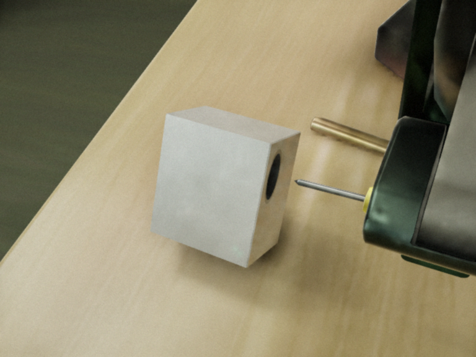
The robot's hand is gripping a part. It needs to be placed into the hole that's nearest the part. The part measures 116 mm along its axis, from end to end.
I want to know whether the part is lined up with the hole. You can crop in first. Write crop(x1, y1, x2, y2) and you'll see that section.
crop(240, 80, 410, 250)
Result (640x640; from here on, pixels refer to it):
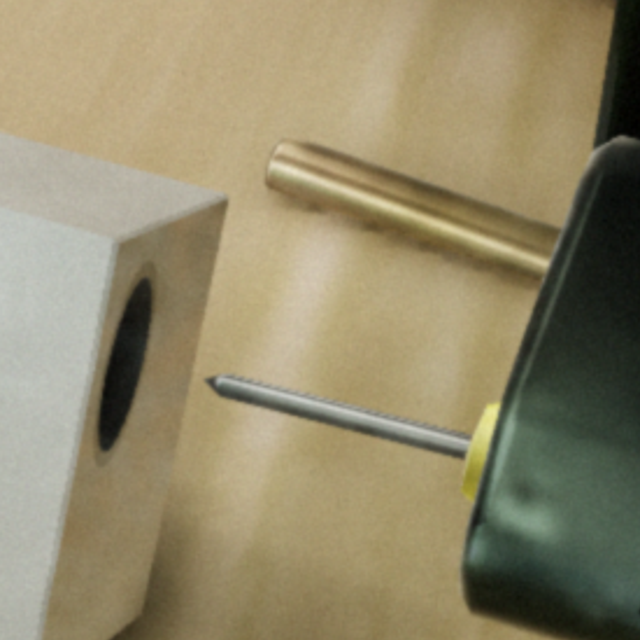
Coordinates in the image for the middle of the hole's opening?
(125, 365)
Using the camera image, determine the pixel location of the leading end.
(202, 379)
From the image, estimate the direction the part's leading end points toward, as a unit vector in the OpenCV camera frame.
[-0.88, -0.23, 0.40]
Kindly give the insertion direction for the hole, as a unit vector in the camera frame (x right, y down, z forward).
[-0.89, -0.28, 0.37]
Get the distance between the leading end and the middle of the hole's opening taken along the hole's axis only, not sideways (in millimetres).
8.8 mm
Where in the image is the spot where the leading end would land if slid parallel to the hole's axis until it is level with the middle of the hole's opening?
(121, 354)
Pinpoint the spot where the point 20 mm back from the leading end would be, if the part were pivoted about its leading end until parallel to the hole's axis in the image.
(395, 439)
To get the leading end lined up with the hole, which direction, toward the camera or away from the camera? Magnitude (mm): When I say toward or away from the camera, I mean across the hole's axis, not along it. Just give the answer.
Away, 2.1 mm
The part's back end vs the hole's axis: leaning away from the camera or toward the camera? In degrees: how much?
Toward, 2°
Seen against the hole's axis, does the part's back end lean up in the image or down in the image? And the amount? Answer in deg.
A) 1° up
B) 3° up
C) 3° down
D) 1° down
B
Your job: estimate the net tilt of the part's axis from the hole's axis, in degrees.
3°
